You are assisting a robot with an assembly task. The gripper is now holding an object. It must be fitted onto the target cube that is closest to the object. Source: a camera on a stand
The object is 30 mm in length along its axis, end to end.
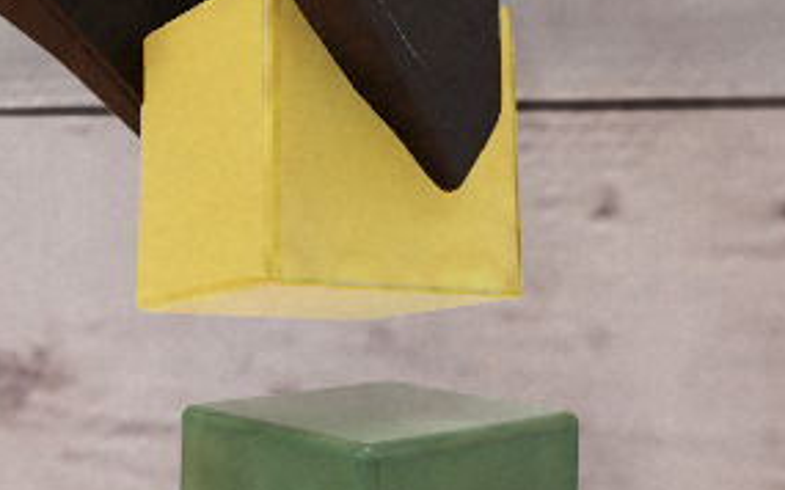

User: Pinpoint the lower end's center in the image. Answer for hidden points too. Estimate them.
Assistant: [325, 305]
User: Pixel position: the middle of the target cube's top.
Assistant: [380, 407]
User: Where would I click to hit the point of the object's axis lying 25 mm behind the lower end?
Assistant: [323, 65]
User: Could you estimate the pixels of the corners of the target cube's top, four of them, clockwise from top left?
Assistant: [174, 403], [389, 377], [587, 411], [367, 448]
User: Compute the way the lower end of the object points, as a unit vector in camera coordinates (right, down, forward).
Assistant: [0.02, 0.98, -0.19]
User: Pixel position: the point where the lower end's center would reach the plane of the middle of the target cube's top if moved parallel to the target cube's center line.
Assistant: [324, 404]
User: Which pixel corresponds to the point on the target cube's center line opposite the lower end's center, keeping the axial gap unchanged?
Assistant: [382, 307]
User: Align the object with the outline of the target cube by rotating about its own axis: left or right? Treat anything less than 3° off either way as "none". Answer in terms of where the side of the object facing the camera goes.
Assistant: right
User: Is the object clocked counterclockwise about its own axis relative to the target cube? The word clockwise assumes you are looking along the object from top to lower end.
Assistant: no
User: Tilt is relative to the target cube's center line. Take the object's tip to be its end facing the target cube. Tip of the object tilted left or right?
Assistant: Right
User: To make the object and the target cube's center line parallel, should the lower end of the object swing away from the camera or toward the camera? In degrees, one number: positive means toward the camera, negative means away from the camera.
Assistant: -11
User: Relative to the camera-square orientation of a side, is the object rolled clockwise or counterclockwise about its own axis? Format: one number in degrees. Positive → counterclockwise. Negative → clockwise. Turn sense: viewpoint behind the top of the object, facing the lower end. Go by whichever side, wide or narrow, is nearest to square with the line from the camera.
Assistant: 32
